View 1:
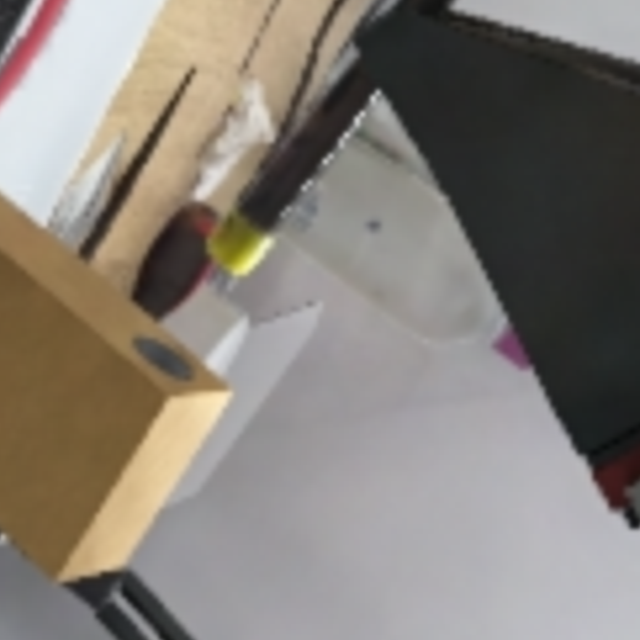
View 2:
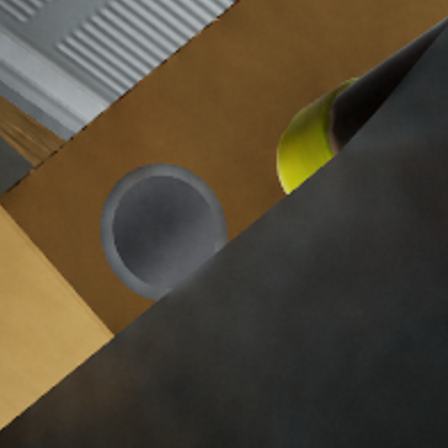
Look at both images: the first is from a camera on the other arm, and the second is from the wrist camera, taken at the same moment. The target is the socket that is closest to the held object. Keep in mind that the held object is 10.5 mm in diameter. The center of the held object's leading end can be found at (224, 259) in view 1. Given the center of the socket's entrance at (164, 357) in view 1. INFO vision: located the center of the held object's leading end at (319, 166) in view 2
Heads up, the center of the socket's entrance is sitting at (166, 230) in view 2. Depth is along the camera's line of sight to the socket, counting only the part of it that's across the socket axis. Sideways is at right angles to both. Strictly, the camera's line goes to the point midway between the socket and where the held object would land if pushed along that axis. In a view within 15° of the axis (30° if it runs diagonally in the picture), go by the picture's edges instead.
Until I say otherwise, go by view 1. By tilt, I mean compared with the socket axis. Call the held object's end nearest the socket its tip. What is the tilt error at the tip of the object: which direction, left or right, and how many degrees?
Left, 7°

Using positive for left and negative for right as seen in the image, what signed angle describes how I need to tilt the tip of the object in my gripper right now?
-7°

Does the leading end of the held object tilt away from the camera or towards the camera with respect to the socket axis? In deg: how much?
5 degrees away

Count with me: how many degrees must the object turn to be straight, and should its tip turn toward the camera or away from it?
5 degrees, toward the camera.

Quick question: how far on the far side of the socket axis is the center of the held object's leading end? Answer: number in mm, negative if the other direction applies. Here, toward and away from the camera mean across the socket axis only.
3.5

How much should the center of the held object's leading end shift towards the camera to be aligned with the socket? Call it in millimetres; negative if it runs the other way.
3.5

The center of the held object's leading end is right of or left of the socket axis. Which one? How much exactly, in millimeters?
0.5 mm right

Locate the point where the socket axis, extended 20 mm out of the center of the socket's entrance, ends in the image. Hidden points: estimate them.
(211, 277)

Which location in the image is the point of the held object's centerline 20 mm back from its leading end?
(282, 186)

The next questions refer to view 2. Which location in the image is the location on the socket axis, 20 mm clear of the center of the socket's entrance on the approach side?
(269, 159)

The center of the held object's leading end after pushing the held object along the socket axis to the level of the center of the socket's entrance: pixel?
(193, 248)

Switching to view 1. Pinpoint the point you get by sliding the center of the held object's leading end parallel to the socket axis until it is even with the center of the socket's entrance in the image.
(169, 354)
